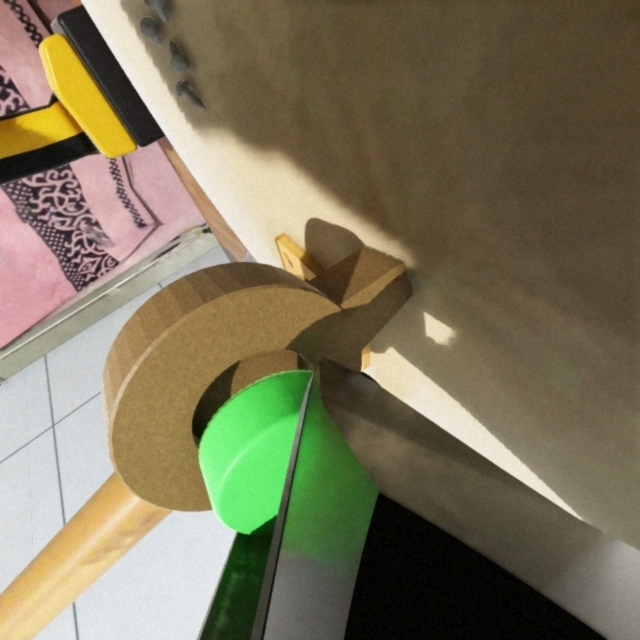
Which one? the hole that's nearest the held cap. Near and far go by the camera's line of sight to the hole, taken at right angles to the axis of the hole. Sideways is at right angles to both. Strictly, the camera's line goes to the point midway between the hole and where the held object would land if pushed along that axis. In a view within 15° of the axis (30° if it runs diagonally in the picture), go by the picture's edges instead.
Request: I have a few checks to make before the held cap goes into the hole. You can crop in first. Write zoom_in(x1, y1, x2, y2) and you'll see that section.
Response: zoom_in(80, 280, 350, 550)
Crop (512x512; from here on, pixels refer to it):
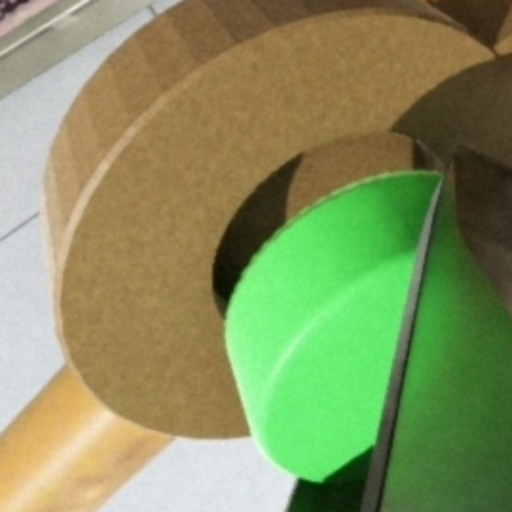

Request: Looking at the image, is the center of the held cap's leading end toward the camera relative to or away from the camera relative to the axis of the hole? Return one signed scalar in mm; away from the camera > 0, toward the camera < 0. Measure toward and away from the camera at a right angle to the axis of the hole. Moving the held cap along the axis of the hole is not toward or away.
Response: -5.2

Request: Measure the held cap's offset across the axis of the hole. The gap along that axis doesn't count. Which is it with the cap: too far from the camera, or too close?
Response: Too close to the camera, 5.2 mm.
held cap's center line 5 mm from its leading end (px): [392, 323]
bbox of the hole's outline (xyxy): [212, 131, 451, 348]
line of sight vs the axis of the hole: 46.6°
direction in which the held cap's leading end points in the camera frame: [-0.47, -0.46, 0.76]
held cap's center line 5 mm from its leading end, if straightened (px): [396, 320]
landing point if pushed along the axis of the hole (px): [327, 222]
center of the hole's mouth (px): [343, 244]

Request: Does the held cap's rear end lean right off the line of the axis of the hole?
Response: no

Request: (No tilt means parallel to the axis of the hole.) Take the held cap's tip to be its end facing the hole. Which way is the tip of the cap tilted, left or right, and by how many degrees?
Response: Right, 5.4 degrees
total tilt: 5.4°
